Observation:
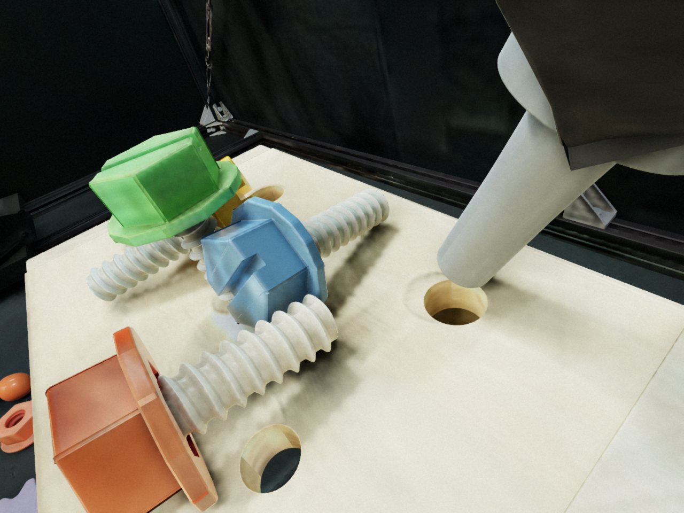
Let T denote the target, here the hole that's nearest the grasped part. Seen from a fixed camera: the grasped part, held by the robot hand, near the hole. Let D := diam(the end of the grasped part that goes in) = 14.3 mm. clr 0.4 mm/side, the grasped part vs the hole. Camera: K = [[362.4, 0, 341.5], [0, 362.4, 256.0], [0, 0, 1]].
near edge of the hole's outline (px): (455, 325)

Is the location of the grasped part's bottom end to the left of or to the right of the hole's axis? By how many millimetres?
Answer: right, 2 mm
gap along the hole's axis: 7 mm

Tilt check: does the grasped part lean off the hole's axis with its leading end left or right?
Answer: left

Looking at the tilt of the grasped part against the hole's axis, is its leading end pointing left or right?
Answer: left

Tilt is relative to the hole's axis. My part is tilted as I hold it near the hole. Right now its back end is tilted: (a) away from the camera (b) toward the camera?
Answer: b

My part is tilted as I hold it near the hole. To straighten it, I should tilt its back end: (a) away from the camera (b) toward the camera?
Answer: a
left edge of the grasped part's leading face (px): (436, 257)
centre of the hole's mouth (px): (454, 300)
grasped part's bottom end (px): (463, 264)
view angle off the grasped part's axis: 44 degrees

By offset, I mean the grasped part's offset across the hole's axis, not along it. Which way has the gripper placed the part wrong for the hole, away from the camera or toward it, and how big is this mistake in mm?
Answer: Away from the camera, 6 mm.
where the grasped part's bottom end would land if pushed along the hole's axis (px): (463, 283)
